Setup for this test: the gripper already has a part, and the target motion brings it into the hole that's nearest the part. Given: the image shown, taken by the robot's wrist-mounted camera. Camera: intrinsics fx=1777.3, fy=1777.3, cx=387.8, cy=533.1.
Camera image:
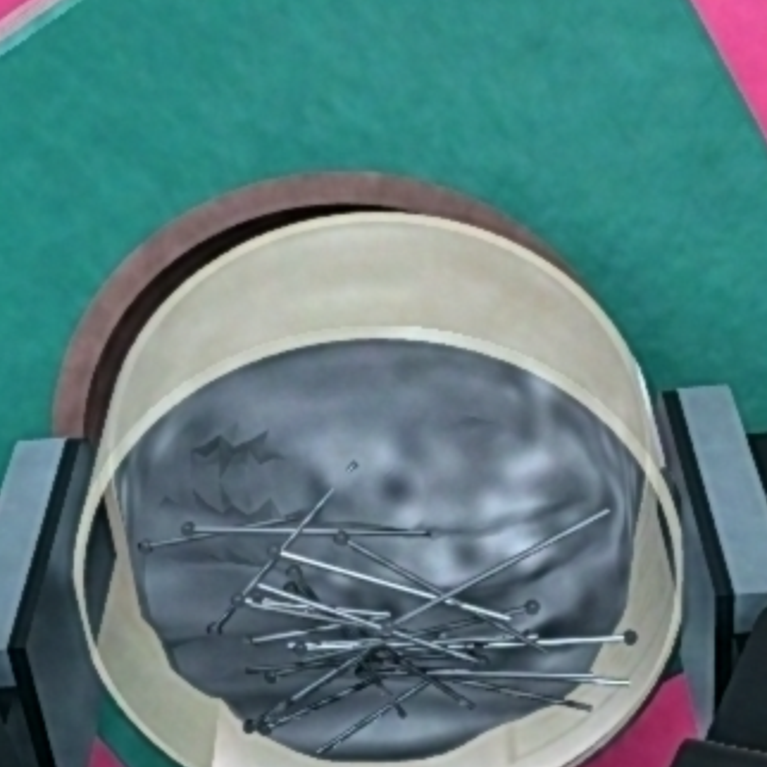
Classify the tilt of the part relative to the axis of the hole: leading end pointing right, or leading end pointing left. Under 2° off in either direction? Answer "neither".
neither
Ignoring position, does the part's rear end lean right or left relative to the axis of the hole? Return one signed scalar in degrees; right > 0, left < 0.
0.2
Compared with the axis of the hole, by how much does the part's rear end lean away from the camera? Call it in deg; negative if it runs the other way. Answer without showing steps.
6.4
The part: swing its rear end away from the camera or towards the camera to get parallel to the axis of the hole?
Towards
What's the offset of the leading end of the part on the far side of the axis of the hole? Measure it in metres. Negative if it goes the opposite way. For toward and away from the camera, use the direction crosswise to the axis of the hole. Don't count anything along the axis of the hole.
-0.005
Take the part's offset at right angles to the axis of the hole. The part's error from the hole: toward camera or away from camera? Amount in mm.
Toward camera, 5 mm.
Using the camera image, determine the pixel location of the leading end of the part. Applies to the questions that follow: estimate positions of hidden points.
[380, 463]
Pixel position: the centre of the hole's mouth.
[347, 459]
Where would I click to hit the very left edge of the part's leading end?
[106, 457]
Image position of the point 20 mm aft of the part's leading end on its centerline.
[380, 571]
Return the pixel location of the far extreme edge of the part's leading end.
[374, 677]
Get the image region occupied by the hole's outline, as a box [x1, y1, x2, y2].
[84, 203, 610, 682]
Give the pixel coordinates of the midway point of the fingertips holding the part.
[379, 502]
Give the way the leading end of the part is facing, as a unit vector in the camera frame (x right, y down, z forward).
[0.00, -0.56, 0.83]
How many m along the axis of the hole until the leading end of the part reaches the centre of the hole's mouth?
0.012 m
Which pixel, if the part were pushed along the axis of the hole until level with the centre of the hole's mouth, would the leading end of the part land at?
[380, 417]
